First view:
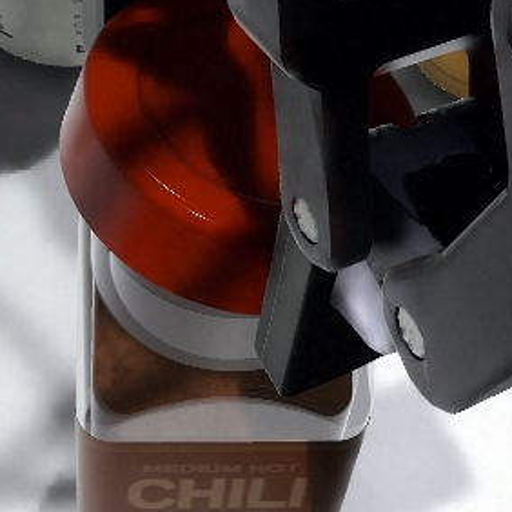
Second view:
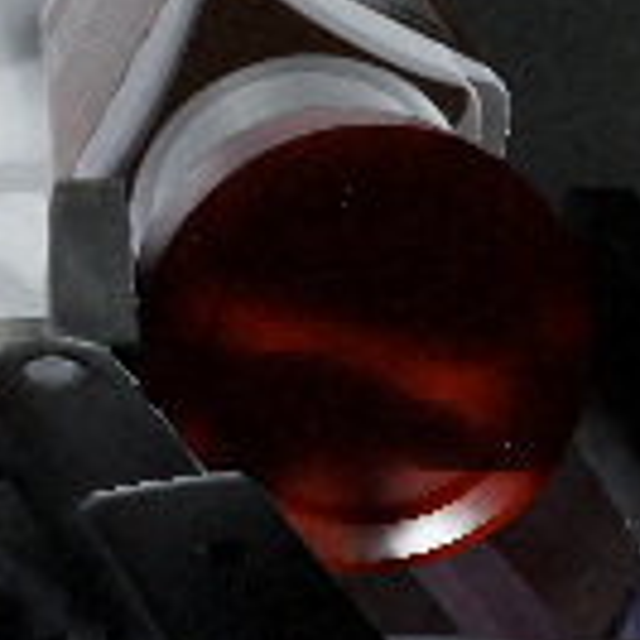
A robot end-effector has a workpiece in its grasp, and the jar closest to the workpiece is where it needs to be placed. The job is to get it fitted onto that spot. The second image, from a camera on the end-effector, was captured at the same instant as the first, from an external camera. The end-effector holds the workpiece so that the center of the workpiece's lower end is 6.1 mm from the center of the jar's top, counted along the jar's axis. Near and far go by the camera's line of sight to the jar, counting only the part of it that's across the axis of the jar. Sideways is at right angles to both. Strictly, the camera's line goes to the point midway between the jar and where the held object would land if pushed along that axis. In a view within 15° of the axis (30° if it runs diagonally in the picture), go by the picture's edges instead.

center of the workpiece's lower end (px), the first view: (229, 176)
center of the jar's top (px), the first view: (236, 192)
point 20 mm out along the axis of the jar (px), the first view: (248, 102)
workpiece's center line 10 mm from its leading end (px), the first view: (253, 125)
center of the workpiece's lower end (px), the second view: (340, 322)
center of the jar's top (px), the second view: (323, 277)
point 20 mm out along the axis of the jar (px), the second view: (360, 376)
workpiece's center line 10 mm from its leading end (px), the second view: (360, 347)
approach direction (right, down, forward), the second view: [-0.04, -0.44, 0.90]
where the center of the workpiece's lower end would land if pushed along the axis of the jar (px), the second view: (329, 294)
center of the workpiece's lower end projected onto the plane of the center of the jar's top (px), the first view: (225, 202)
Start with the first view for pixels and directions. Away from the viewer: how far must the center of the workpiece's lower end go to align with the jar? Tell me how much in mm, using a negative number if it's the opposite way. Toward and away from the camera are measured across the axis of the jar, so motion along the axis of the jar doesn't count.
2
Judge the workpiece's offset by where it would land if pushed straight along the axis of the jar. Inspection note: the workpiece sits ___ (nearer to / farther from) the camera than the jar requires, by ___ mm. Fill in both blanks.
Nearer to, 2 mm
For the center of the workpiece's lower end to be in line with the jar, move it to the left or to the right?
right
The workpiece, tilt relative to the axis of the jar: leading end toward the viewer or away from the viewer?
toward
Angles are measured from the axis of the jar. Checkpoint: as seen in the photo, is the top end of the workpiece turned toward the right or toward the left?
right
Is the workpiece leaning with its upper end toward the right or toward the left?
Its upper end is leaning toward the right.
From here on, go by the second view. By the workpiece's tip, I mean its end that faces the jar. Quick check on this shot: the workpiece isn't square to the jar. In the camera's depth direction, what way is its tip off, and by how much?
Away from the camera, 14°
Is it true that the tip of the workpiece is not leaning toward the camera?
Yes
